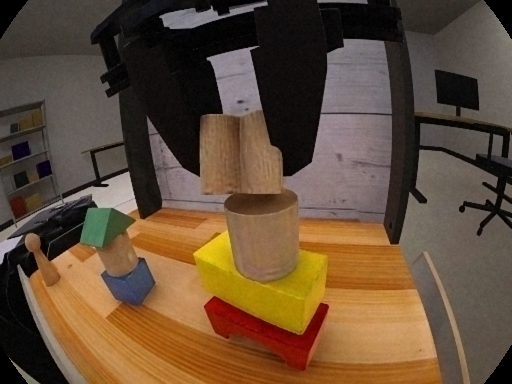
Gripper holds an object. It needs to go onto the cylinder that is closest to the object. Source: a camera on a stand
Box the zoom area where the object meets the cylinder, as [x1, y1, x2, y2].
[130, 70, 320, 260]
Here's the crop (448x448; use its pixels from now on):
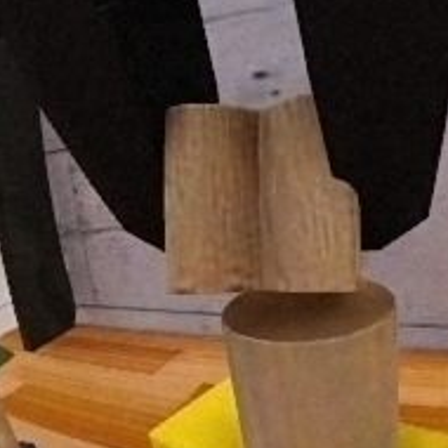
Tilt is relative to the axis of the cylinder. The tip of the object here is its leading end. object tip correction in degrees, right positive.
5
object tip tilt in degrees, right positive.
-5
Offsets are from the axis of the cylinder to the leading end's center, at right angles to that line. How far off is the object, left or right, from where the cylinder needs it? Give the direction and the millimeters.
5.2 mm left
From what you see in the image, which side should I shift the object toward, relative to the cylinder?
The right
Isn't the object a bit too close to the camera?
Yes
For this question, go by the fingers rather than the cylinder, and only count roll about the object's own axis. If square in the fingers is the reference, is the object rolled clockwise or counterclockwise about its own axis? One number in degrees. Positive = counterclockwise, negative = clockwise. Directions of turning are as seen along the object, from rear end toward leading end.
+10
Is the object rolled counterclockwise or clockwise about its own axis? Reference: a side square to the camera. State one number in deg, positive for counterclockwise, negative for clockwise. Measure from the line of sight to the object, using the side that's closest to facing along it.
-9
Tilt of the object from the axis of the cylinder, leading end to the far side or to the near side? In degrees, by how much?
Near side, 16 deg
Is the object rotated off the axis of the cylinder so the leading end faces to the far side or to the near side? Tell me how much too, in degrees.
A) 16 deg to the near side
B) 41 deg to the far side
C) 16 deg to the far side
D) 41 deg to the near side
A
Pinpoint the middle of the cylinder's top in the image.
[308, 302]
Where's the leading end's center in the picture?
[272, 287]
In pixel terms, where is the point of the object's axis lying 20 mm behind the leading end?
[269, 152]
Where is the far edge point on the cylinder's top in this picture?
[302, 275]
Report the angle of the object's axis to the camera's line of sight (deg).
87 deg
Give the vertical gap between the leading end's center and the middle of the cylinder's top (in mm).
5.3 mm
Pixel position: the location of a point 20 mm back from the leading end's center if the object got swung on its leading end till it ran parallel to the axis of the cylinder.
[256, 149]
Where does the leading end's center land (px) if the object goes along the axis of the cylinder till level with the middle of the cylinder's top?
[276, 320]
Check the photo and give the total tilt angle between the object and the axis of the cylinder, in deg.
17 deg
